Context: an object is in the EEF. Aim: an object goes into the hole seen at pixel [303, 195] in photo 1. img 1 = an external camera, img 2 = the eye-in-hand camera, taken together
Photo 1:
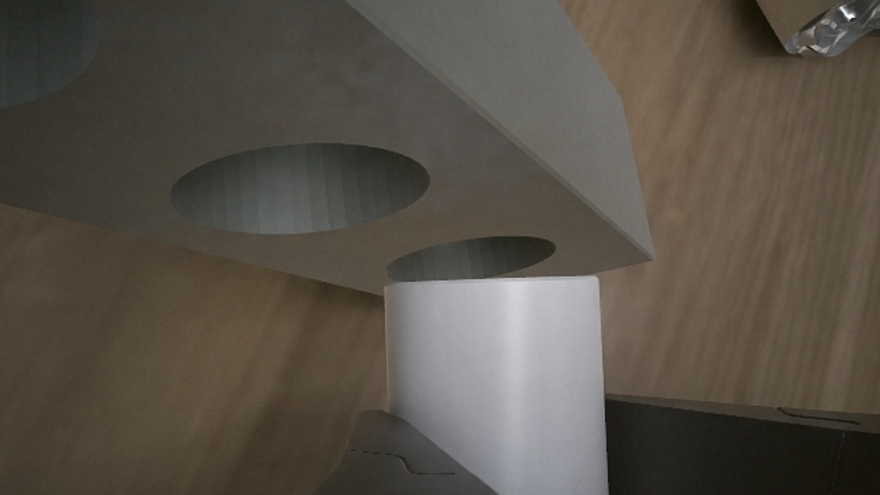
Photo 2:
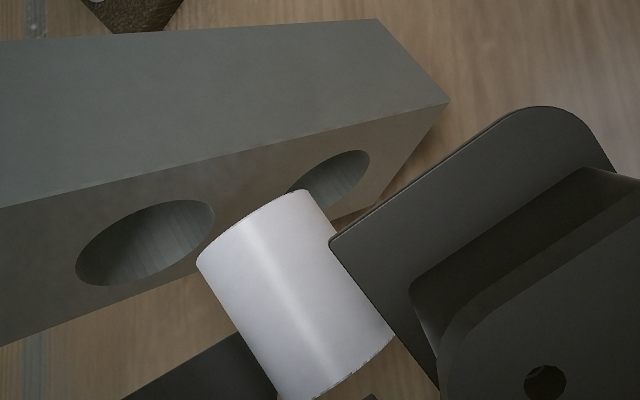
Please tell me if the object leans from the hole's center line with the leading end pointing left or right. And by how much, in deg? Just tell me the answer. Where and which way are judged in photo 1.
Right, 5°

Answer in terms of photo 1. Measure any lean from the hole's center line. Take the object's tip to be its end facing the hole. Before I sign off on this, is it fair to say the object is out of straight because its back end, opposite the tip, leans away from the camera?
Yes

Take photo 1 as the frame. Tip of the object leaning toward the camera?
Yes

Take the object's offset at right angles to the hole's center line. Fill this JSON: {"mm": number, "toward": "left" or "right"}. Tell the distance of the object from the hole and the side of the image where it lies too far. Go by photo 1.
{"mm": 27, "toward": "right"}

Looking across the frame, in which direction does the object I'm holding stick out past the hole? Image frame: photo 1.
To the right.

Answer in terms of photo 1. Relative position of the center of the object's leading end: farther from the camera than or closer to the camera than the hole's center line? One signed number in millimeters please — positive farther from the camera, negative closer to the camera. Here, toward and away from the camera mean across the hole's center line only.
7

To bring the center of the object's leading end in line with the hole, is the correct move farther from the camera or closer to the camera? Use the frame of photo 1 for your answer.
Closer
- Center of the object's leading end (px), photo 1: (490, 279)
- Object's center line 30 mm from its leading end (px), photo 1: (497, 471)
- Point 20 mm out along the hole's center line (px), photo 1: (315, 324)
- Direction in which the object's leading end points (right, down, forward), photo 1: [-0.03, -1.00, 0.05]
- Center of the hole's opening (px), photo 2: (150, 244)
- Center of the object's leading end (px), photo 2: (252, 226)
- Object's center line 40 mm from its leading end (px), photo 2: (342, 360)
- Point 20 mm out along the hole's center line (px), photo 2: (181, 306)
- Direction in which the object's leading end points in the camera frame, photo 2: [-0.57, -0.81, 0.14]
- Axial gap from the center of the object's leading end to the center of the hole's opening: 15 mm
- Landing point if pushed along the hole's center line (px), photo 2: (225, 182)
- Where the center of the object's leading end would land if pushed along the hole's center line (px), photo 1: (476, 189)
